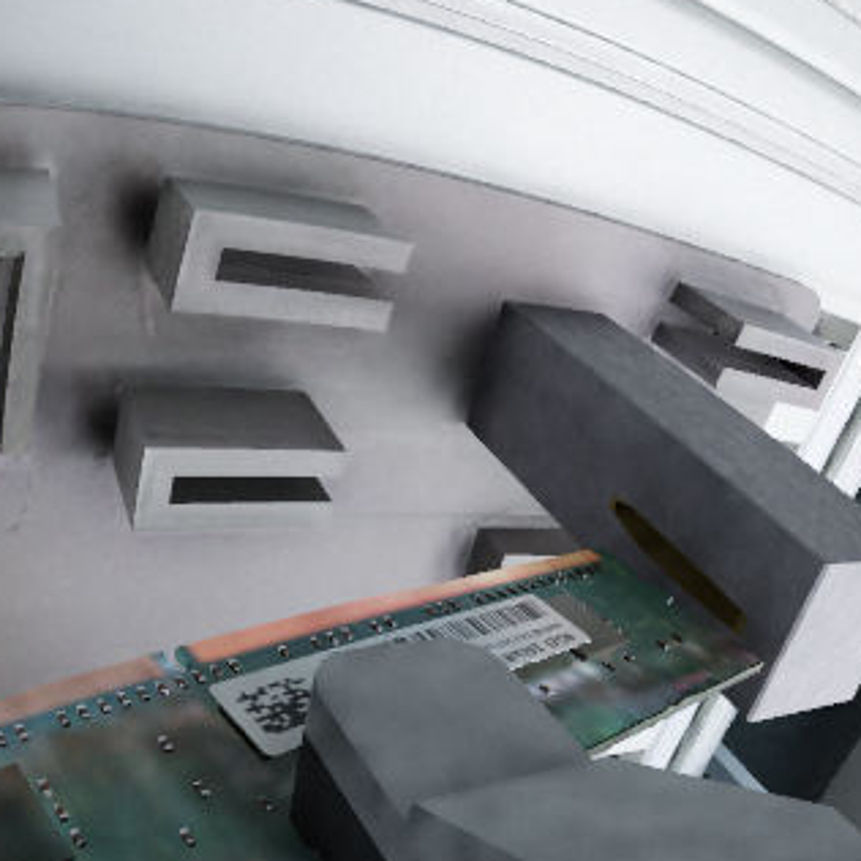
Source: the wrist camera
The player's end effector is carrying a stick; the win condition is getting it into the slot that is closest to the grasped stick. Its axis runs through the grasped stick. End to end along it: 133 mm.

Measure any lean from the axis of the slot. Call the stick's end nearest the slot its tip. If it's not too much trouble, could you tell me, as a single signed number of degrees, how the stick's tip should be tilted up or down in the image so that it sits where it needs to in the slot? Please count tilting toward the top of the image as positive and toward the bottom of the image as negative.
-7°
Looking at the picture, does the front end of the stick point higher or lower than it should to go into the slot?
higher
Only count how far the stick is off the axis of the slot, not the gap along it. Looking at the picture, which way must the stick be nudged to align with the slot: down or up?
Up
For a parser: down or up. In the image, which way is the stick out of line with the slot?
down
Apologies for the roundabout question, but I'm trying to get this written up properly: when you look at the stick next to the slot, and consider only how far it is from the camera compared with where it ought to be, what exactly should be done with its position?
Move it farther from the camera
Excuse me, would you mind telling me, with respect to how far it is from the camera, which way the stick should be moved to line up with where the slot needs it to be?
Farther from the camera
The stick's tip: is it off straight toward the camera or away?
Away, by 16°.
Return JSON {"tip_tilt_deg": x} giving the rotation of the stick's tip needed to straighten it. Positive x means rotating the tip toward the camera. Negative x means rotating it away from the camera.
{"tip_tilt_deg": 16}
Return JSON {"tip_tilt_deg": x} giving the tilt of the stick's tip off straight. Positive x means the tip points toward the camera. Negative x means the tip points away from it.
{"tip_tilt_deg": -16}
